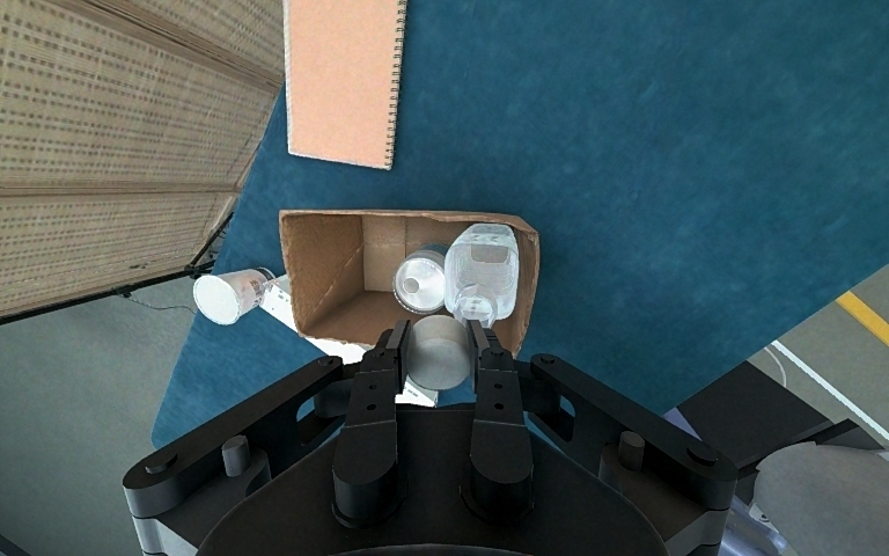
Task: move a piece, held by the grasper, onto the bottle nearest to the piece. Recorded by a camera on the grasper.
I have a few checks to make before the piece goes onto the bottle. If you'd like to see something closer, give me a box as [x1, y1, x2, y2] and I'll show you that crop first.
[380, 240, 560, 420]
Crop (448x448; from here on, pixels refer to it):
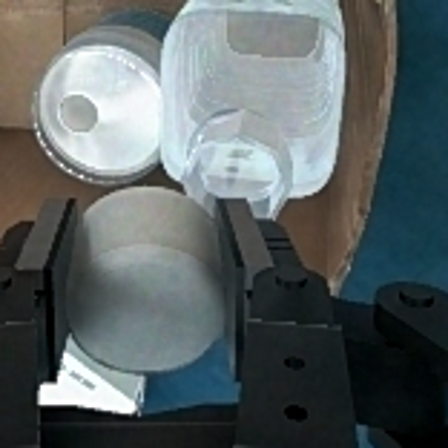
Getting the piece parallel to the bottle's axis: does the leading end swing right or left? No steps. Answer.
right
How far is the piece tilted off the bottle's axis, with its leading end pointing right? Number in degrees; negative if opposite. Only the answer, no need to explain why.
-14
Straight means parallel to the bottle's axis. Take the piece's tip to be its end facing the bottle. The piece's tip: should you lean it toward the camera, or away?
away
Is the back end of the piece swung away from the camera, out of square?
Yes
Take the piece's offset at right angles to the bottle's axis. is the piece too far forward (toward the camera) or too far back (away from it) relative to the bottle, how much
too far back, 10 mm
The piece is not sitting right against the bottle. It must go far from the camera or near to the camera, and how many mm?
Near to the camera, by 10 mm.
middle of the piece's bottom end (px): (146,248)
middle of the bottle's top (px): (235,185)
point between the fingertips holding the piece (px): (146,251)
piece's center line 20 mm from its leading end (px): (145,314)
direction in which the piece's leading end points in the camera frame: [-0.01, -0.43, 0.90]
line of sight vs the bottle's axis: 25°
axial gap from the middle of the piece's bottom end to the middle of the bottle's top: 23 mm
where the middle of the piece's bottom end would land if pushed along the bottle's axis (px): (166,201)
